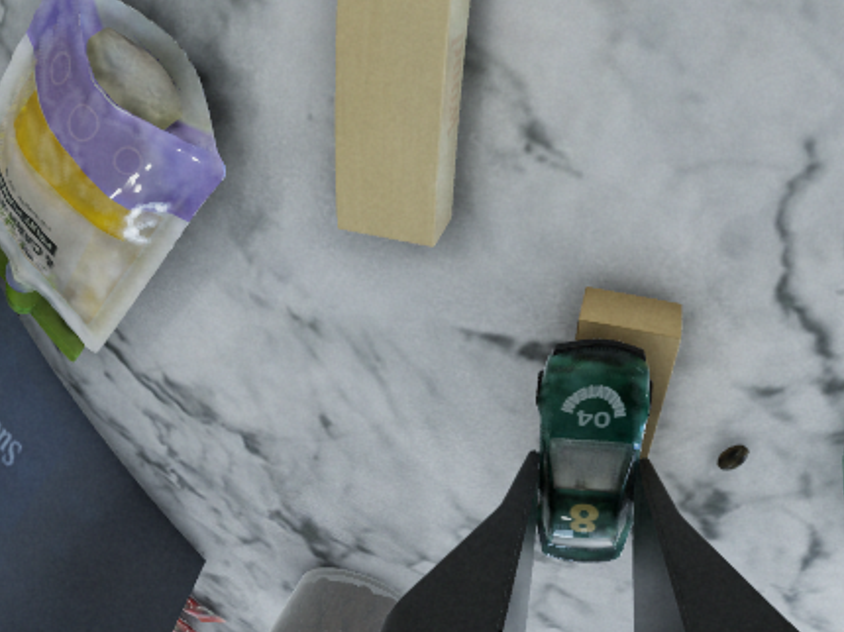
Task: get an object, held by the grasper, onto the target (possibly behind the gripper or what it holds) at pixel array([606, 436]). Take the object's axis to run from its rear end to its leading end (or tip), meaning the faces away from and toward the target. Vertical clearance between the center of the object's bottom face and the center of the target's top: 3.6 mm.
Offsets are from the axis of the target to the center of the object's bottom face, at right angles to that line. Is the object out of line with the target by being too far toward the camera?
Yes

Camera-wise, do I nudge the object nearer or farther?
farther

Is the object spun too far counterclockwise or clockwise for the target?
Counterclockwise

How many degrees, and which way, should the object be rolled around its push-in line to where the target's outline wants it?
4° clockwise.

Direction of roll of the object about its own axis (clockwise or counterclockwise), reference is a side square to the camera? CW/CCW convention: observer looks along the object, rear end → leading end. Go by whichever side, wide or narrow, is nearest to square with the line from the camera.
Clockwise

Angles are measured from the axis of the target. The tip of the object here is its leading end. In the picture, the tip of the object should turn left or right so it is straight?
right

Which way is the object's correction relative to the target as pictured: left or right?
Right

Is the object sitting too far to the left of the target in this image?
Yes

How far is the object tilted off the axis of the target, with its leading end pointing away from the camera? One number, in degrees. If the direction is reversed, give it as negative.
3

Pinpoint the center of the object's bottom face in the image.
(589, 434)

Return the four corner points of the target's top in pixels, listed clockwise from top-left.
(576, 317), (683, 336), (629, 525), (546, 510)

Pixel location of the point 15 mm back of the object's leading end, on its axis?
(588, 475)

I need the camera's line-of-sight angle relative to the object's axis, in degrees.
43°

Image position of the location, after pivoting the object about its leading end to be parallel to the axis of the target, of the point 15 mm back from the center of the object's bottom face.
(582, 476)

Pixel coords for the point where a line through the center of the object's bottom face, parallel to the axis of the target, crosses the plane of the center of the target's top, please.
(590, 425)
